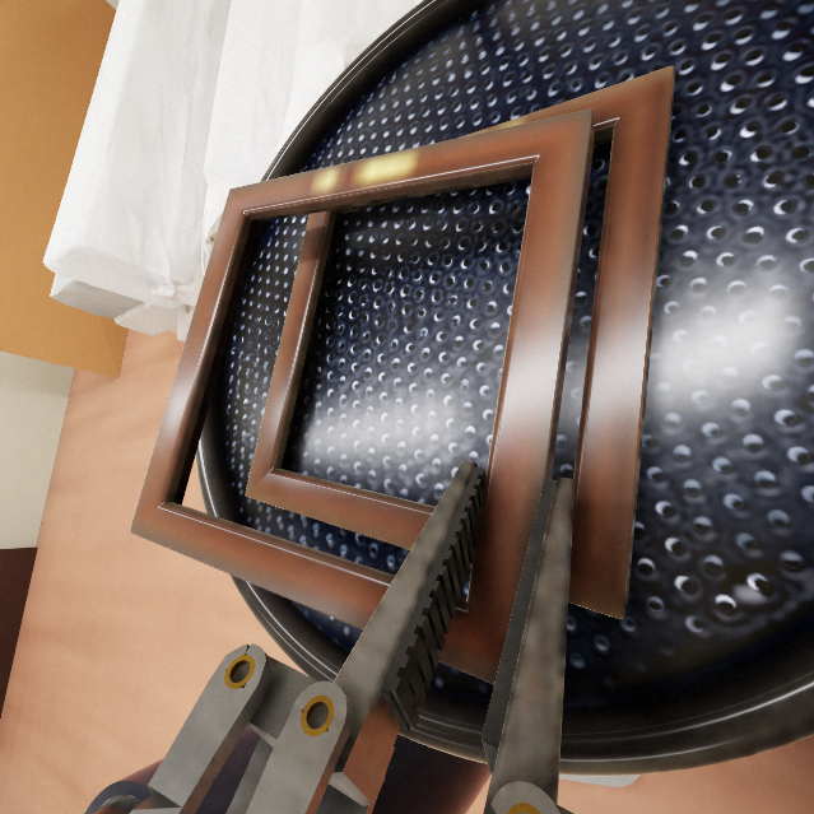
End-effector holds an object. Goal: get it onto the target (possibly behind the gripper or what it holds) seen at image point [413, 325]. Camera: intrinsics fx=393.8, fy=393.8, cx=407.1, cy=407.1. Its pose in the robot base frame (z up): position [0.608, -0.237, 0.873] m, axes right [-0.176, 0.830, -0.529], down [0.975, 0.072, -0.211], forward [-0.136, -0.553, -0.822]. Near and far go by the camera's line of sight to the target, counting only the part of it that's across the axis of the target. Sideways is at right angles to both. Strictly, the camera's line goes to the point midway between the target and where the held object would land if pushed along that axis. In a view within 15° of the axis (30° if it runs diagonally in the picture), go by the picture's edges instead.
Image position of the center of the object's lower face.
(344, 366)
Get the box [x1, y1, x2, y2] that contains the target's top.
[242, 60, 678, 622]
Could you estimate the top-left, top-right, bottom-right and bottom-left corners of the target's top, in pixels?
(314, 185), (678, 60), (624, 622), (242, 496)
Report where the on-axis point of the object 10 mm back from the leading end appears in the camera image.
(330, 358)
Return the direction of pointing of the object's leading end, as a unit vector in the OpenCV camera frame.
[0.42, 0.23, 0.88]
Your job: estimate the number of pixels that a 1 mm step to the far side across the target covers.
1.8
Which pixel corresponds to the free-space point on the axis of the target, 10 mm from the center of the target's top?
(401, 316)
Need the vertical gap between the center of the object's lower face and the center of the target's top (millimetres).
13.7
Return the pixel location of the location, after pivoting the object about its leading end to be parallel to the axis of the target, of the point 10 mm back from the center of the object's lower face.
(328, 358)
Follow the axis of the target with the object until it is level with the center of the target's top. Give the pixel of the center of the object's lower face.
(364, 374)
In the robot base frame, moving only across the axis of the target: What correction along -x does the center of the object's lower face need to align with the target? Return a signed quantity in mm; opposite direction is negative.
22.9
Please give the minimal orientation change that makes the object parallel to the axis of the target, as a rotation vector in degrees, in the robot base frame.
[7, 1, 0]
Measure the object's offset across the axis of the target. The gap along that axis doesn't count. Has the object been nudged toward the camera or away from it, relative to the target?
Away from it
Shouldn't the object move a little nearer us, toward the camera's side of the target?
Yes
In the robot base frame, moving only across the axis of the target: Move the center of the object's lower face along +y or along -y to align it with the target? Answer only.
+y
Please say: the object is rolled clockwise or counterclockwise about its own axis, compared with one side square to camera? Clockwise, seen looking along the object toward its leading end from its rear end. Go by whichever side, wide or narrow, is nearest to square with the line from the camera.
counterclockwise
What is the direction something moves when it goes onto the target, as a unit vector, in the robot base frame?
[0.00, 0.00, -1.00]
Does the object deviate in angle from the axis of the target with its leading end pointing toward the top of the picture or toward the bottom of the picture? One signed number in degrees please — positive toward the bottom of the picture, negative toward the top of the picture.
4.2
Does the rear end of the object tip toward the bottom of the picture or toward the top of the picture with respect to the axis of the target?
up
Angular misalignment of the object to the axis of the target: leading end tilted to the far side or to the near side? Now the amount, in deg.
5.8° to the far side
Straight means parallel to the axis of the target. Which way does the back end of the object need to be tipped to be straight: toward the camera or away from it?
The back end needs to be tipped away from the camera.
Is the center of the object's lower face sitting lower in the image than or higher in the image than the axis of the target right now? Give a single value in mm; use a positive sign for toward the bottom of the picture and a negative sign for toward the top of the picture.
29.9
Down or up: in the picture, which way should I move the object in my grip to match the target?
up
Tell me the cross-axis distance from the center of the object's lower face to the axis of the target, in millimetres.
31.9
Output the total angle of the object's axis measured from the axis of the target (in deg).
7.2
